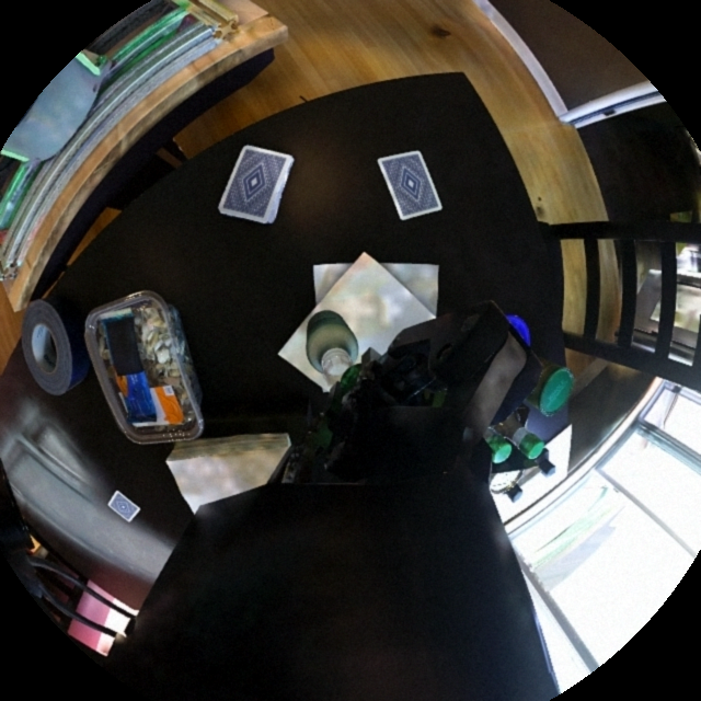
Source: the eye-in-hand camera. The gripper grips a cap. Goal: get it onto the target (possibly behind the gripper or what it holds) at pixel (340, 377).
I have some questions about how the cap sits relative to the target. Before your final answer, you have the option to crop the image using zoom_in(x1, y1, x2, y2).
zoom_in(300, 310, 410, 420)
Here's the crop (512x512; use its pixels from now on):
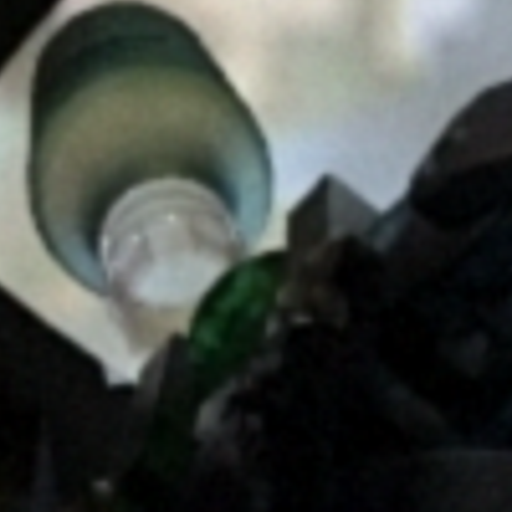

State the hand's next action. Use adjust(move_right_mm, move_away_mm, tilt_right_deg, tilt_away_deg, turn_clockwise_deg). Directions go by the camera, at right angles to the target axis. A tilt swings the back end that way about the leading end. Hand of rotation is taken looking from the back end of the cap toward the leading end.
adjust(-11.1, 2.0, -1, -13, 0)

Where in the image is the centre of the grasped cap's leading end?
(282, 328)

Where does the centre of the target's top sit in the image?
(189, 313)

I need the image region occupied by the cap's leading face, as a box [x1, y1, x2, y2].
[187, 245, 375, 406]

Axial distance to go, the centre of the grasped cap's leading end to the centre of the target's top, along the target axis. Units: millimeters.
20.6 mm

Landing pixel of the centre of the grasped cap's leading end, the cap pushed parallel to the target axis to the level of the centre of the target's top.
(257, 274)

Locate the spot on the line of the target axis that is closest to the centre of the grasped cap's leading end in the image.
(207, 372)
